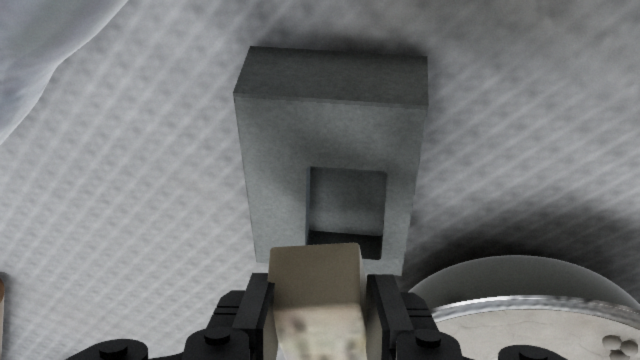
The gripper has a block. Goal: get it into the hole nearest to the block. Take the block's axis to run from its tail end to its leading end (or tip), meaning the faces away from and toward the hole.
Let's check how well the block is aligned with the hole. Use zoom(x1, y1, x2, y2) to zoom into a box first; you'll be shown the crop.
zoom(170, 80, 450, 360)
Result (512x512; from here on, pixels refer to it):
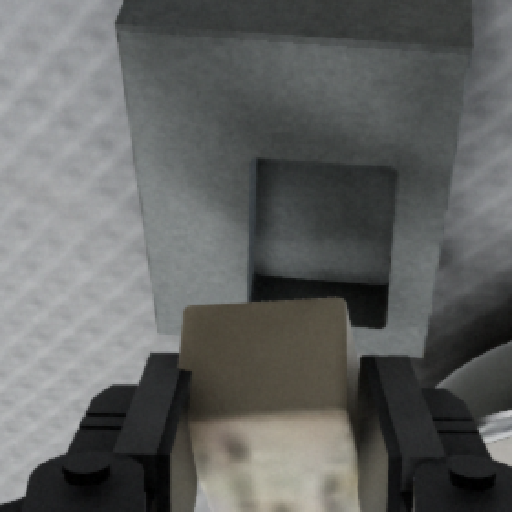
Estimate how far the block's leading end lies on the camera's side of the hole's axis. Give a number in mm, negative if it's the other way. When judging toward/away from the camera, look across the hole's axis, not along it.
2.7
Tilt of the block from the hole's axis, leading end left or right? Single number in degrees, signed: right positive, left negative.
-6
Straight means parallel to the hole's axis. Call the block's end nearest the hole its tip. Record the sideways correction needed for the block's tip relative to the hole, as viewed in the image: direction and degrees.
Right, 6°
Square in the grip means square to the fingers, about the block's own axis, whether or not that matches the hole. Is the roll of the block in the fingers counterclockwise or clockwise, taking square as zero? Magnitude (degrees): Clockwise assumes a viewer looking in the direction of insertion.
counterclockwise, 8 deg
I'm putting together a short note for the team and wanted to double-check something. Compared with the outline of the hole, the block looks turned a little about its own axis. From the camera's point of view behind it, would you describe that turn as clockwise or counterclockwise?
Counterclockwise
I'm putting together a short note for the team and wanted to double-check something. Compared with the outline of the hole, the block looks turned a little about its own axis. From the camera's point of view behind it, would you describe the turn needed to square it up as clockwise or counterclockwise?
Clockwise
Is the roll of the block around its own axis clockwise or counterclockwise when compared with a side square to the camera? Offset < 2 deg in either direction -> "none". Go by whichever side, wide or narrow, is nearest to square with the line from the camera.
counterclockwise
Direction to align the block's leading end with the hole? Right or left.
right
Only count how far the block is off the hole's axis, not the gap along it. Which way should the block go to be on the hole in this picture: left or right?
right
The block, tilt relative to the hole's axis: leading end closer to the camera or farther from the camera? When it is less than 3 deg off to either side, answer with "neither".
closer
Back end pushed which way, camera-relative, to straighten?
Toward the camera.
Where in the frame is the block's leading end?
(279, 367)
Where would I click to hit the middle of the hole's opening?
(318, 249)
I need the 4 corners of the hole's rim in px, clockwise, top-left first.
(241, 155), (403, 168), (385, 329), (247, 317)
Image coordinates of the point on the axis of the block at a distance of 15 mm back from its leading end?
(277, 459)
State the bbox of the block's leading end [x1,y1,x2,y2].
[172, 294, 369, 426]
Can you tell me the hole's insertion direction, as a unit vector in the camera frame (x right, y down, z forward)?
[0.12, -0.70, 0.70]
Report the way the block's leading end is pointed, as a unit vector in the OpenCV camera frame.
[0.02, -0.80, 0.60]
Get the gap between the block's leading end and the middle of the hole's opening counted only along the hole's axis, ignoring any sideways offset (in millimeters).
28.0 mm
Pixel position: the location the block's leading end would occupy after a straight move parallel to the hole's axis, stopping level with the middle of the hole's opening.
(297, 236)
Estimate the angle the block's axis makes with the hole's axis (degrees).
9 deg
